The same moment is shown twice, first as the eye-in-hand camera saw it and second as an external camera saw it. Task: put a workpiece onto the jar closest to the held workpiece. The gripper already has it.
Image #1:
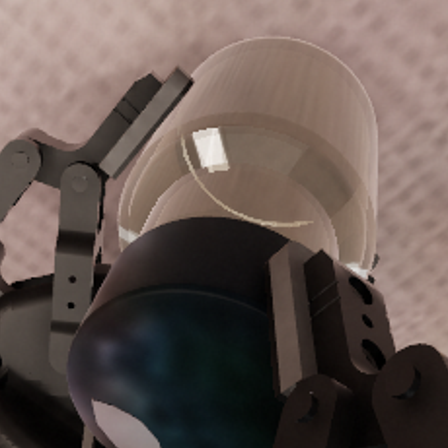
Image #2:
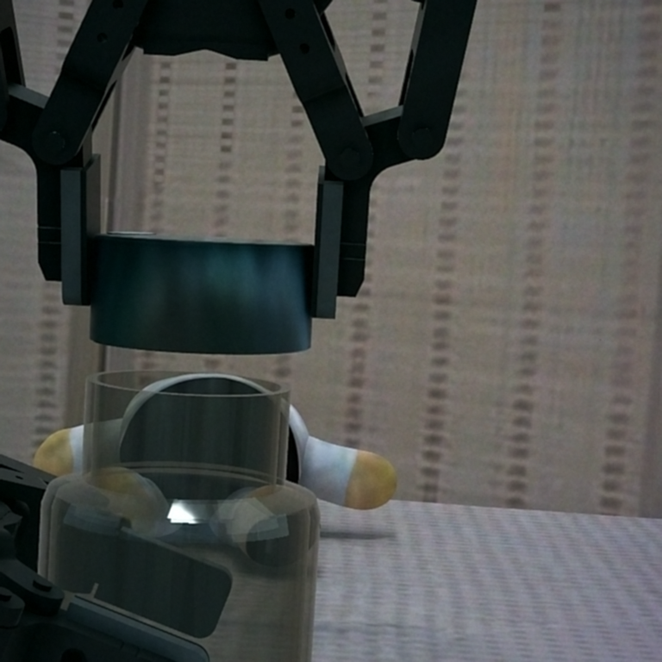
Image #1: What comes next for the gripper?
Shift the workpiece 0.2 cm to the far side. Then slide it straight on.
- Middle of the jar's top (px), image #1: (224, 307)
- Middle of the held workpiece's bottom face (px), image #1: (221, 325)
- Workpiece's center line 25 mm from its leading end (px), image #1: (201, 393)
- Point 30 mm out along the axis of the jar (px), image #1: (202, 382)
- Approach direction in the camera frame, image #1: [0.19, -0.62, 0.76]
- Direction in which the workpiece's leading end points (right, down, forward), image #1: [0.19, -0.63, 0.75]
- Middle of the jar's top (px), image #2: (189, 382)
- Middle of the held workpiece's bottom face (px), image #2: (200, 343)
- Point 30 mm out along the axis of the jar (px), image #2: (195, 271)
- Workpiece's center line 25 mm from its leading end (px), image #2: (204, 250)
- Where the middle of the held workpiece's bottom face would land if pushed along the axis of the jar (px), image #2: (198, 382)
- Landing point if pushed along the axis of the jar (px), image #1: (228, 300)
